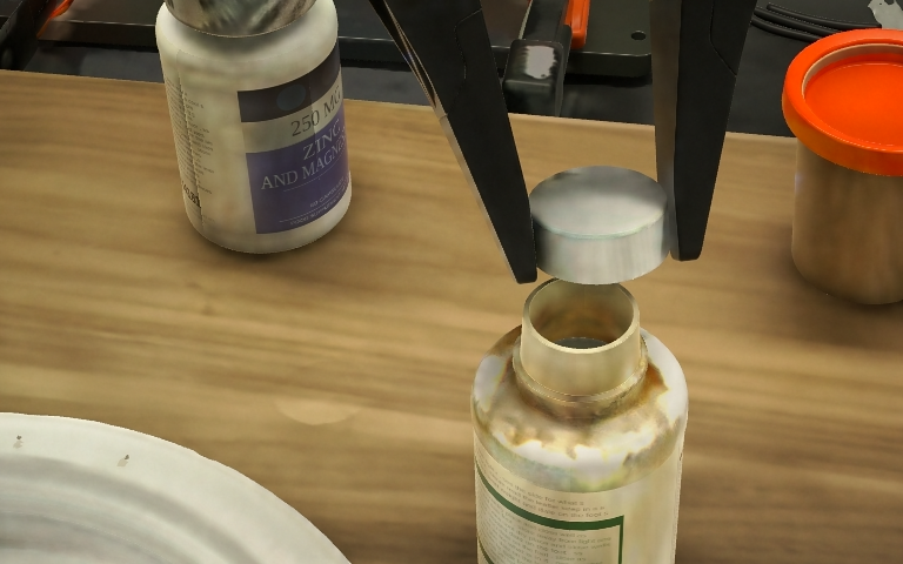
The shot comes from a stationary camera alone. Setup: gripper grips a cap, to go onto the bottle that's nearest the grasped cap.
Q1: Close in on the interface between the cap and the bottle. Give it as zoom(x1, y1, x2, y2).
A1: zoom(460, 80, 720, 340)
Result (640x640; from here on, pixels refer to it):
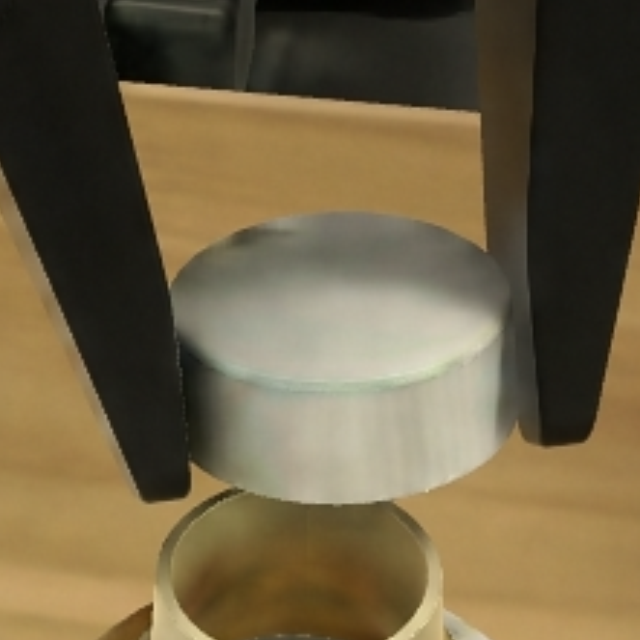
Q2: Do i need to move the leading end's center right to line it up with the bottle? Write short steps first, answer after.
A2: Leading end at (341, 412), bottle at (298, 571)
Gap along the axis ≈ 3.7 mm
Pushed straight on, it lands at (340, 447)
Its miss has a component of 38.3 px right
Scale that way ≈ 13.08 px/mm
Offset = 38.3 / 13.08 = 2.9 mm
Answer: No
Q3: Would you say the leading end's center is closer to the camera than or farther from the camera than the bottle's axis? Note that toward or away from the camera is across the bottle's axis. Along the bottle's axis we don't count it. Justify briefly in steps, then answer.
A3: Leading end at (341, 412), bottle at (298, 571)
Gap along the axis ≈ 3.7 mm
Pushed straight on, it lands at (340, 447)
Its miss has a component of 125.0 px farther from the camera
Scale that way ≈ 8.89 px/mm
Offset = 125.0 / 8.89 = 14.1 mm
Answer: Farther
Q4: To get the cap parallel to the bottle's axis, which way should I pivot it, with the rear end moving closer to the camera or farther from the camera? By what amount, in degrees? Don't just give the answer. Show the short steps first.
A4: If it were straight, the cap would be seen about 48° from end-on
It's seen about 58° from end-on
Its rear end leans 58 - 48 = 10° farther from the camera, so its leading end points closer to the camera
Answer: Closer, 10 deg
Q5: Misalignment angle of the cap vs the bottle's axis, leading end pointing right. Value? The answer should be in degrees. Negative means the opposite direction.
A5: 3
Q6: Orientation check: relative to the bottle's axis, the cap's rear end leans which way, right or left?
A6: Left
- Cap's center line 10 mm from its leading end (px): (338, 301)
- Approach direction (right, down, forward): [0.03, 0.73, 0.68]
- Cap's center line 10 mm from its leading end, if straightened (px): (344, 314)
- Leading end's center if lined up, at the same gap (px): (299, 536)
